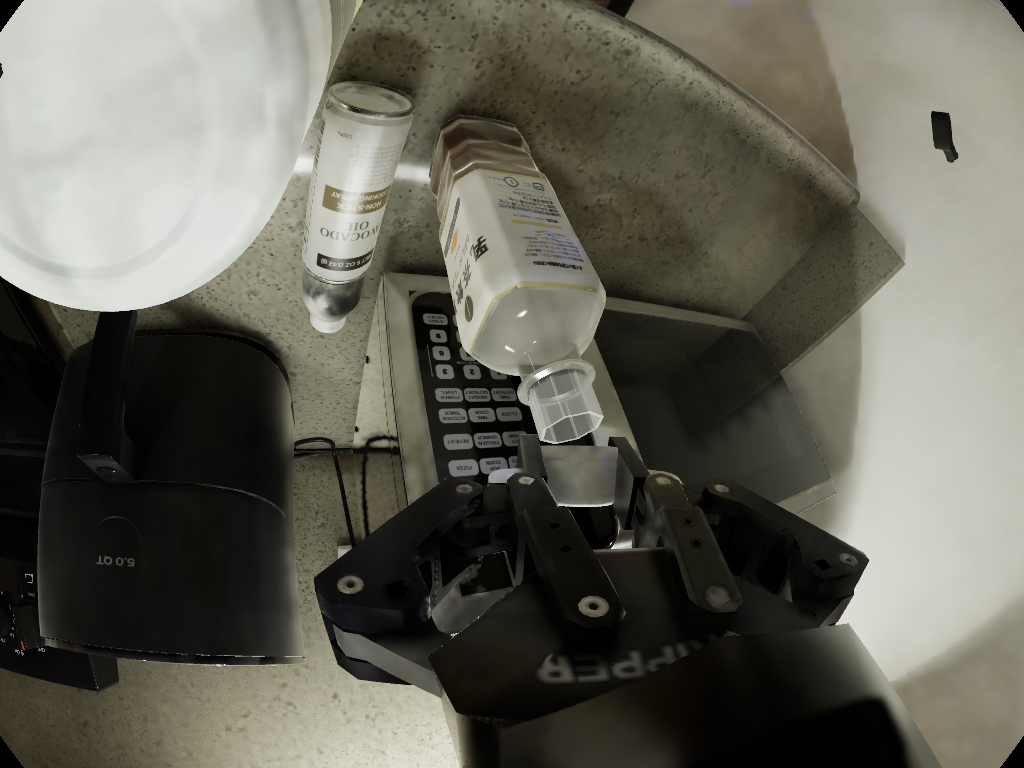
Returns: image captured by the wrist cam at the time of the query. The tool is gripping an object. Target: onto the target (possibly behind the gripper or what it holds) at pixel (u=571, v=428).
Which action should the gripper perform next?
Tilt the object's rear end 20 degrees right and 16 degrees toward the camera, pivoting on its leading end. Then slide it straight on.
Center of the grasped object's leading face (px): (576, 447)
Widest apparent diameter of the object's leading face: 83 px
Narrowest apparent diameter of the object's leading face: 3 px
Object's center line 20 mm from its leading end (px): (575, 499)
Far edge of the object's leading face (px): (581, 448)
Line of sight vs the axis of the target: 69 degrees
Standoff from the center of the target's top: 7.6 mm
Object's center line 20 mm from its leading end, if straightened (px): (592, 495)
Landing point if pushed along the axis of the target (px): (570, 429)
